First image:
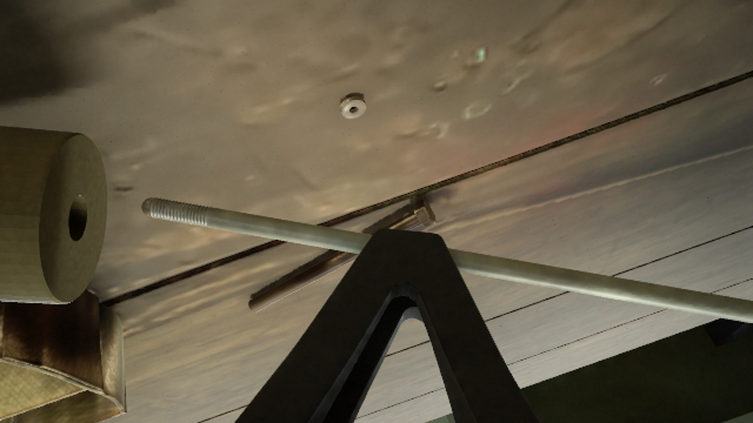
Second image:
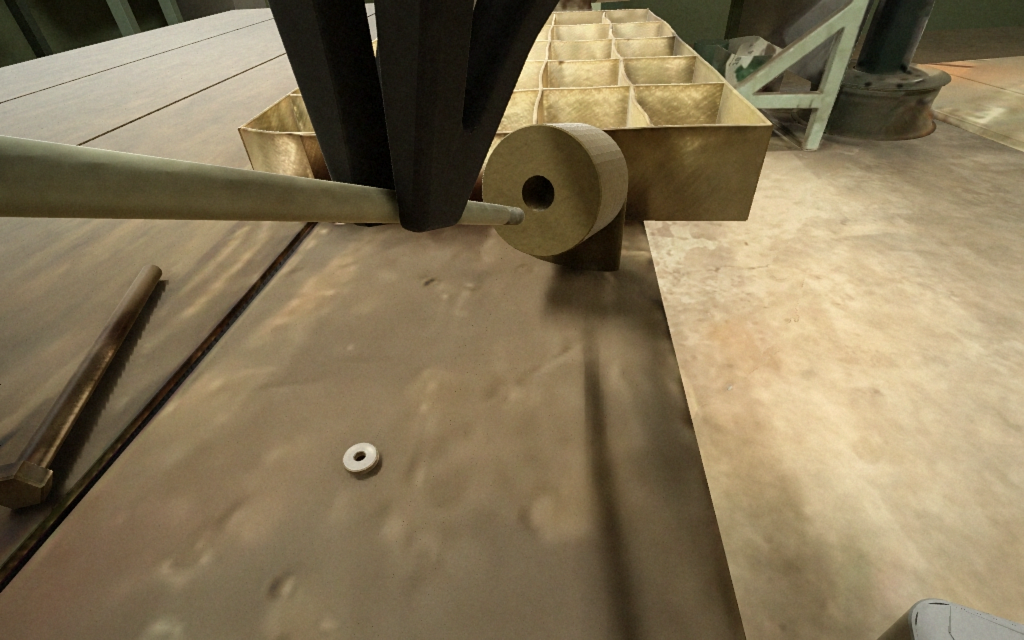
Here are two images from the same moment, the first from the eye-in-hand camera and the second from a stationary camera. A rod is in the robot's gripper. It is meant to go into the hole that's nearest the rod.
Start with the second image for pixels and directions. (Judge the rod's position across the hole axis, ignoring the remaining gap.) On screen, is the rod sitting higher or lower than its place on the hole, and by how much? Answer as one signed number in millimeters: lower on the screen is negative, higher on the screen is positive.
-4.1 mm
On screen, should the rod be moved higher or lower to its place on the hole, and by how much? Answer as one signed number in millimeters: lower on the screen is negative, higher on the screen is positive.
+4.1 mm
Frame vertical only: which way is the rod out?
Toward the bottom
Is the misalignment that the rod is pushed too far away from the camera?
Yes
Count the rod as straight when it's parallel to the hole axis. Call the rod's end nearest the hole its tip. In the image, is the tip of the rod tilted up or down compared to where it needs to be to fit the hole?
down
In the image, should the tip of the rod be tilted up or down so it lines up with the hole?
up
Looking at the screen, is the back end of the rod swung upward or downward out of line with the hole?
upward
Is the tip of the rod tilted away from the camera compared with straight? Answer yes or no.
yes
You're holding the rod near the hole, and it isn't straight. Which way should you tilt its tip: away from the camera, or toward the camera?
toward
